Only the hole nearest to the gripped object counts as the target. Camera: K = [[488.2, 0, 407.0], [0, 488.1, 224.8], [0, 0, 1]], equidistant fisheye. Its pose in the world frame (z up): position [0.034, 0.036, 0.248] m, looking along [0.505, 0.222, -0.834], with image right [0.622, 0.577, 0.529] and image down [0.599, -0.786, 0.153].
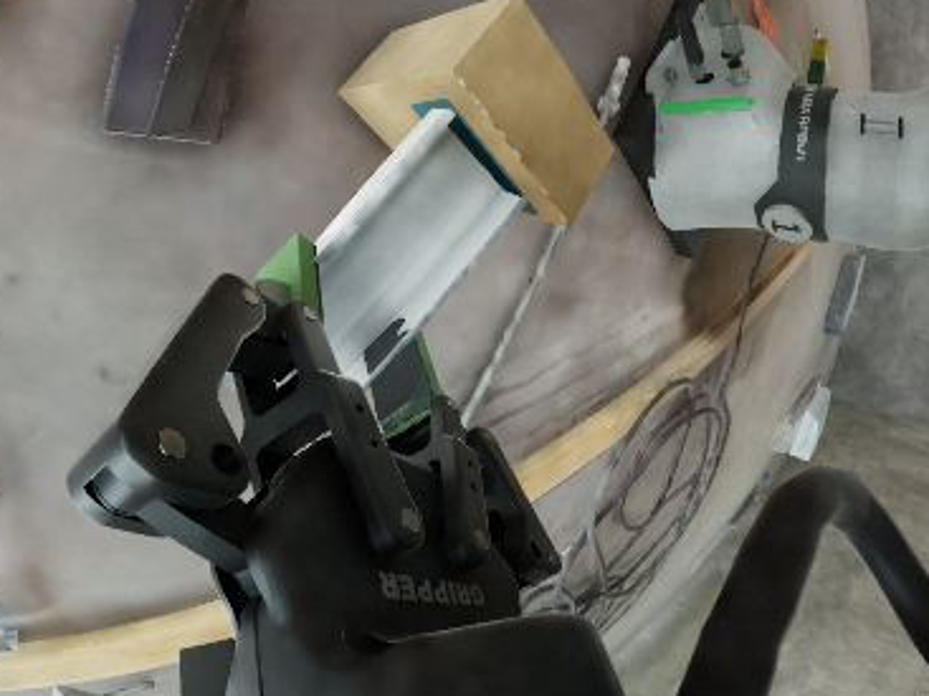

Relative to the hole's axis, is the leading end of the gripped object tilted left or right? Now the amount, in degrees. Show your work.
Leading end at (481, 155)
50 mm back along its center line: (390, 260)
If it were straight, that would be at (401, 266)
The difference has a component of 12.3 px left
At about 2.91 px/mm, that's 12.3 / 2.91 = 4.2 mm
Its rear end leans asin(4.2 / 50) = 5° that way, so its leading end points right
Final answer: 5 degrees right

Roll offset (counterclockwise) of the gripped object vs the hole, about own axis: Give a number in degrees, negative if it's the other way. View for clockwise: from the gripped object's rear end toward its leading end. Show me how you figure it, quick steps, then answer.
Across its leading end, its midline runs from (438, 107) to (517, 197)
Matched to the hole, that would run from (440, 107) to (515, 196)
So it's rolled about 3° counterclockwise
Final answer: 3

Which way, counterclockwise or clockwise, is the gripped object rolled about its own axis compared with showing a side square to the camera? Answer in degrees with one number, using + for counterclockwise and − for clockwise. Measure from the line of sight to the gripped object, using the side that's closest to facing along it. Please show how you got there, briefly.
Across its leading end, its midline runs from (438, 107) to (517, 197)
Square to the camera, that would run from (430, 112) to (531, 198)
So it's rolled about 28° clockwise
Final answer: -28

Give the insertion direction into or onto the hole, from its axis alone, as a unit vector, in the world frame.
[0.00, 1.00, 0.00]

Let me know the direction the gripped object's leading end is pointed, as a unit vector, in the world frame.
[-0.01, 0.98, 0.17]

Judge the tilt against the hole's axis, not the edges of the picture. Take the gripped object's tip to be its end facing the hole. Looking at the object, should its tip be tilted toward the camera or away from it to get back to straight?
away

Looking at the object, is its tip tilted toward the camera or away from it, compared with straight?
toward

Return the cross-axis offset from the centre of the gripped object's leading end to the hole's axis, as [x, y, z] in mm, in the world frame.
[8.9, 0.0, -14.0]

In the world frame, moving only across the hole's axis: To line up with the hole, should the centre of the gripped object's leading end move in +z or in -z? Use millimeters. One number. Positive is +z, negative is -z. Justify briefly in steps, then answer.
Move right ≈ -0.3 mm, along [0.84, 0.00, 0.55]
Move away from the camera ≈ 16.6 mm, along [0.55, 0.00, -0.84]
z: -0.3 × 0.55 + 16.6 × -0.84 = -14.1 mm
Final answer: -14.1
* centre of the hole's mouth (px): (476, 160)
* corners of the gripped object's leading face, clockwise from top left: (428, 106), (450, 108), (530, 202), (505, 193)
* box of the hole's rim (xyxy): [420, 112, 528, 205]
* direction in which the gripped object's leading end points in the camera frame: [0.65, -0.76, 0.07]
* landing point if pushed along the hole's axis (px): (487, 146)
